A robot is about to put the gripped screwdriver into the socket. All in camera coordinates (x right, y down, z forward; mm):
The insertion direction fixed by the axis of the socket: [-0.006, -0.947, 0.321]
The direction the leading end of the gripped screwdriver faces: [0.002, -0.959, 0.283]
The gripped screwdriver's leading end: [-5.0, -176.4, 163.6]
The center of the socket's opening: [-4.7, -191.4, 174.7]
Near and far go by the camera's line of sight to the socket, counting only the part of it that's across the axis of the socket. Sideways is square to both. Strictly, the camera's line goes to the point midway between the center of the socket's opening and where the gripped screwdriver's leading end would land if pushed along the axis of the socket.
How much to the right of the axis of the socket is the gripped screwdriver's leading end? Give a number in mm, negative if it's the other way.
-0.6

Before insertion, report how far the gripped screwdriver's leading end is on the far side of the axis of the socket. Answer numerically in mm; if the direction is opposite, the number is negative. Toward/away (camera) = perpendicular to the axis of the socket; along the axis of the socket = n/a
-5.7

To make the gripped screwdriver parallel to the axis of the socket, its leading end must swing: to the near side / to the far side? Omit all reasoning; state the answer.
far side
